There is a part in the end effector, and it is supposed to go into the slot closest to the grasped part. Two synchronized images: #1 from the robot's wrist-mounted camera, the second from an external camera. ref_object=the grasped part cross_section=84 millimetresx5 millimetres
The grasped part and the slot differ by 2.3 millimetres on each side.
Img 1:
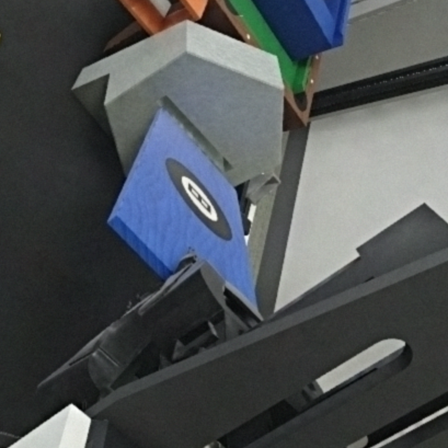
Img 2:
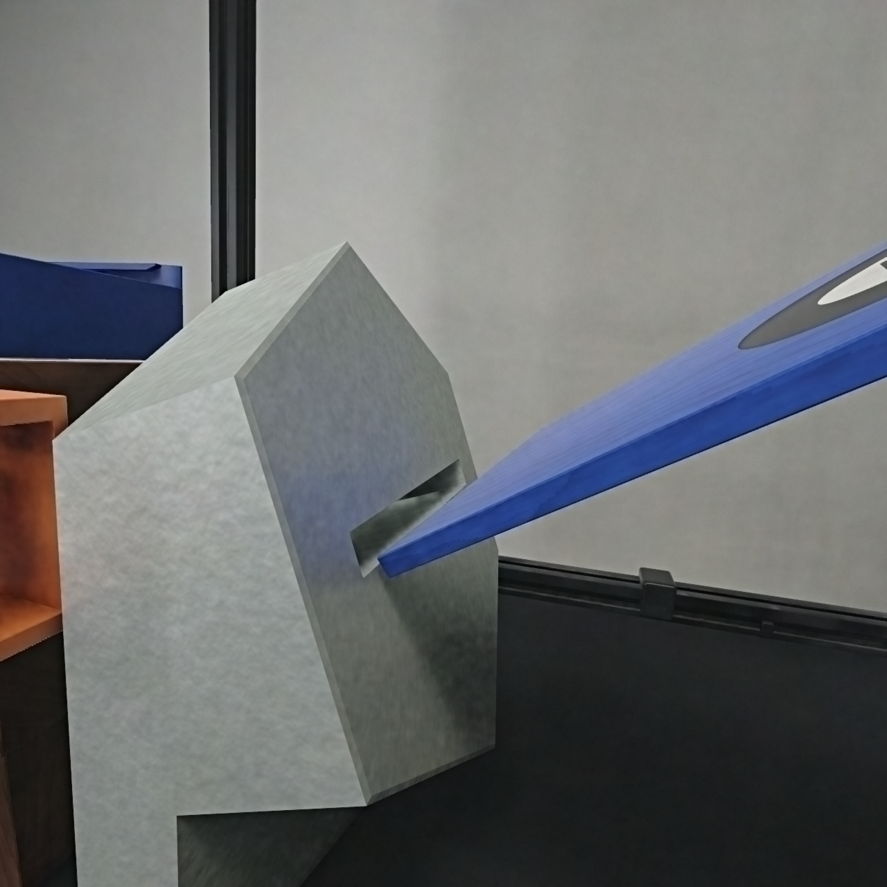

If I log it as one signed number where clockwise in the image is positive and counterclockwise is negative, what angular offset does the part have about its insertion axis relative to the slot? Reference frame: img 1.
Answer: -5°
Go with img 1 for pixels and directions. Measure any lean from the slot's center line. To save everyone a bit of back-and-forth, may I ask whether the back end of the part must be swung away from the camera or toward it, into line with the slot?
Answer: Away
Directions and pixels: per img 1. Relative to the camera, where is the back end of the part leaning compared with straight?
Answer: Toward the camera
